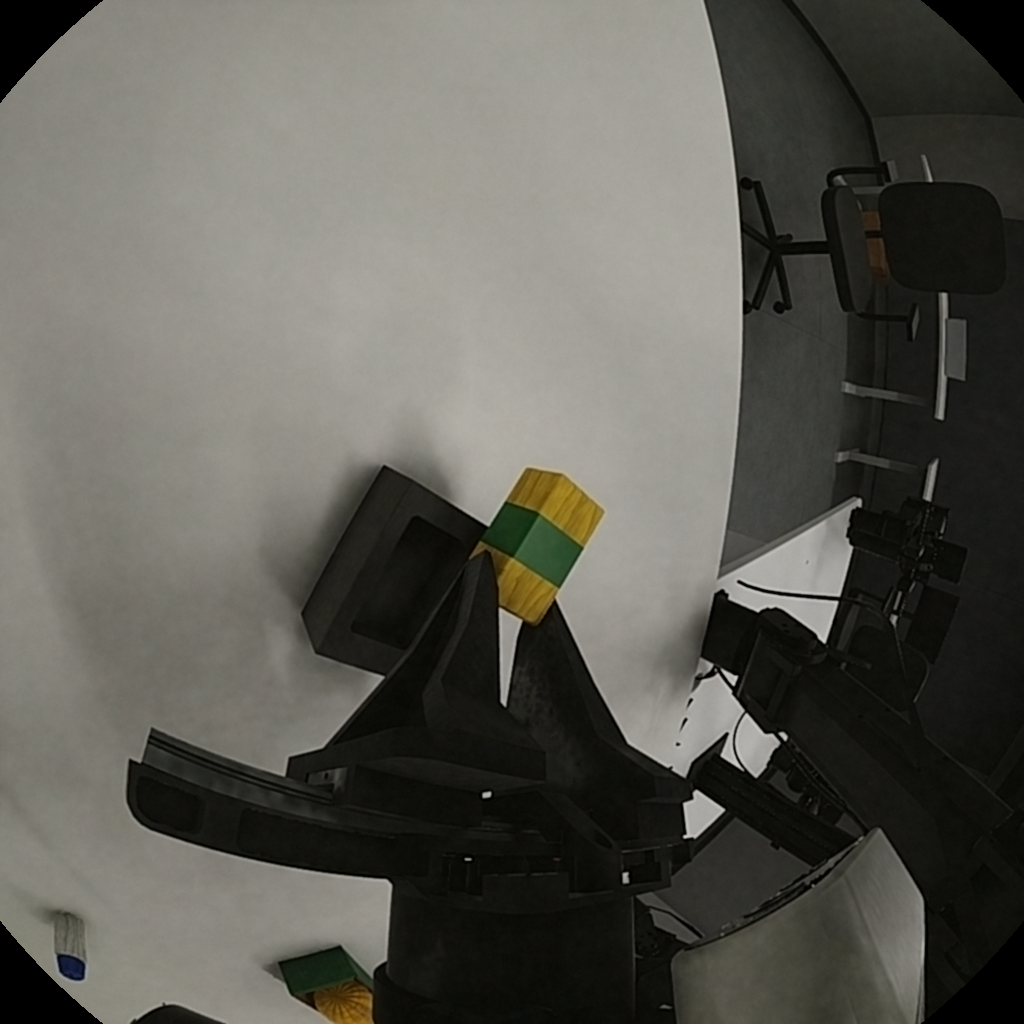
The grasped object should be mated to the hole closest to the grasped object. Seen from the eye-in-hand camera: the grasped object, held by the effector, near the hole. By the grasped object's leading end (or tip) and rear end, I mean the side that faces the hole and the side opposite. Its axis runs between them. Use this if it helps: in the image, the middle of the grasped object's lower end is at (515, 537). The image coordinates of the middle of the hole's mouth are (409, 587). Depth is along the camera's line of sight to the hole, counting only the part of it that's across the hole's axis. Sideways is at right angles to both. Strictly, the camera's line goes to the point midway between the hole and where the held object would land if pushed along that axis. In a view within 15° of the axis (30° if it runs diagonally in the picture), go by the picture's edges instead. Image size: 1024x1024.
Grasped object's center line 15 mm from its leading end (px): (538, 547)
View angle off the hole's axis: 32°
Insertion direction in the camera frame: [-0.55, -0.25, 0.80]
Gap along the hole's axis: 11 mm
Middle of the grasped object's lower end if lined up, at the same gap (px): (421, 600)
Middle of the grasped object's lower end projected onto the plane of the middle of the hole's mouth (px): (498, 528)
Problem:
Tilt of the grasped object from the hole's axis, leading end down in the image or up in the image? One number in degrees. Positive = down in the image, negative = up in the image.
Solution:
1
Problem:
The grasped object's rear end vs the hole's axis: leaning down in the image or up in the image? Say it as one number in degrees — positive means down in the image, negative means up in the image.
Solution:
-1
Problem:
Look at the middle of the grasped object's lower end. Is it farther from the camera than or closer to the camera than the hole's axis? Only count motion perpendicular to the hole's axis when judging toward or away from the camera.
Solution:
Farther
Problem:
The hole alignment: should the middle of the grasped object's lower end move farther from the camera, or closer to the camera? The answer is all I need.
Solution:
Closer
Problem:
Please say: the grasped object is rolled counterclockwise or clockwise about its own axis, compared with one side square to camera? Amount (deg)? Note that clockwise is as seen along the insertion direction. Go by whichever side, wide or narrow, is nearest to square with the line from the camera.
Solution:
9° clockwise
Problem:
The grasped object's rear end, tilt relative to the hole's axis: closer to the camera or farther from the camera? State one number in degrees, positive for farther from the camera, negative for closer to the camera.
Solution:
-6
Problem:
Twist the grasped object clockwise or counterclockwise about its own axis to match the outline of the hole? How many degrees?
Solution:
3° counterclockwise
